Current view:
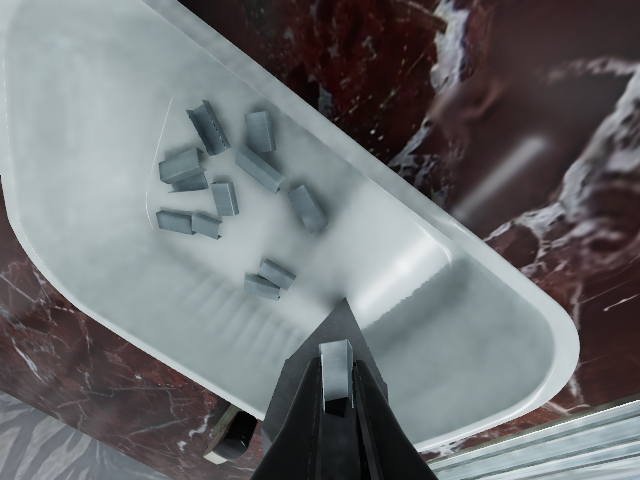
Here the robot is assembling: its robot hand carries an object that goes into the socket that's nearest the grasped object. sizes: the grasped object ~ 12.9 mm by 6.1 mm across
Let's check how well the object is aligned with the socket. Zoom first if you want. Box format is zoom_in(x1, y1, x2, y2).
zoom_in(290, 330, 420, 460)
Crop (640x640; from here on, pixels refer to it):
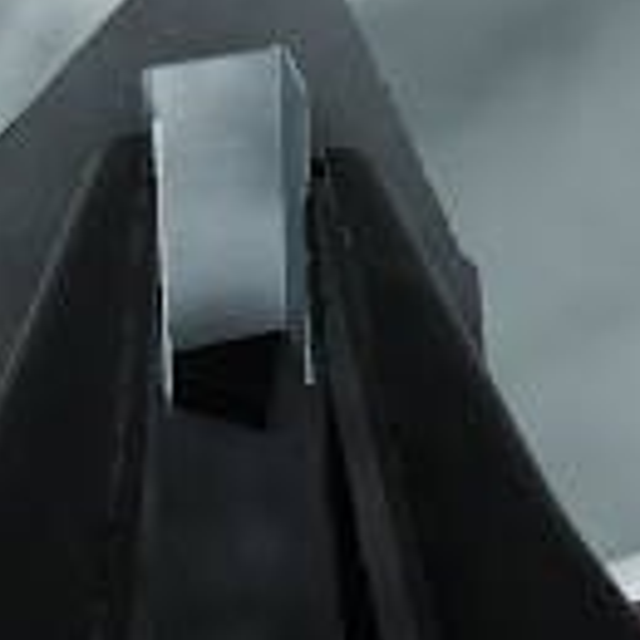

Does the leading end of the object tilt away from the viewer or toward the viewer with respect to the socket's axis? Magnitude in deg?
13° toward

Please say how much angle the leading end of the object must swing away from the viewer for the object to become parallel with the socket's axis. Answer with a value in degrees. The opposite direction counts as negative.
13

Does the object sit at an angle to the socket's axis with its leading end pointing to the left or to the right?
right

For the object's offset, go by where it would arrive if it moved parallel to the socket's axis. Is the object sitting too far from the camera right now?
No

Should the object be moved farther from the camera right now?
Yes

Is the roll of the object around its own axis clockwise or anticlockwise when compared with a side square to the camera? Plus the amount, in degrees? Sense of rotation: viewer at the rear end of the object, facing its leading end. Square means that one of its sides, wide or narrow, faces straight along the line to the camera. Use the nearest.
14° anticlockwise

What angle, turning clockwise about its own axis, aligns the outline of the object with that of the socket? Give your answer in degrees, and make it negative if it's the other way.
22

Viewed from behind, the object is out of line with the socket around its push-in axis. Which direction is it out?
Counterclockwise

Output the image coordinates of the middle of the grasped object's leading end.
[231, 367]

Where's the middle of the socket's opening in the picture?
[198, 358]

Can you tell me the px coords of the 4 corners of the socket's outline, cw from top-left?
[127, 288], [286, 329], [278, 435], [106, 388]

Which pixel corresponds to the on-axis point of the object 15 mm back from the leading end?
[227, 225]

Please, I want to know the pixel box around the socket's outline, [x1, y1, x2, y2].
[106, 288, 286, 435]

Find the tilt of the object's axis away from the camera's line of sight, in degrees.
41

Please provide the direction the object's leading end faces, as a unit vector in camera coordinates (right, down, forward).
[0.04, 0.98, 0.21]

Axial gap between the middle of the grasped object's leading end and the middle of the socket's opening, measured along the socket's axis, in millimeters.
4.3 mm

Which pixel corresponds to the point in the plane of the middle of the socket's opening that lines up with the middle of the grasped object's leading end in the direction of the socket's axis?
[226, 393]

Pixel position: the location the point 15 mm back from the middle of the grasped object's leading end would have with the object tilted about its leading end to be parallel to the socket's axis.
[251, 267]
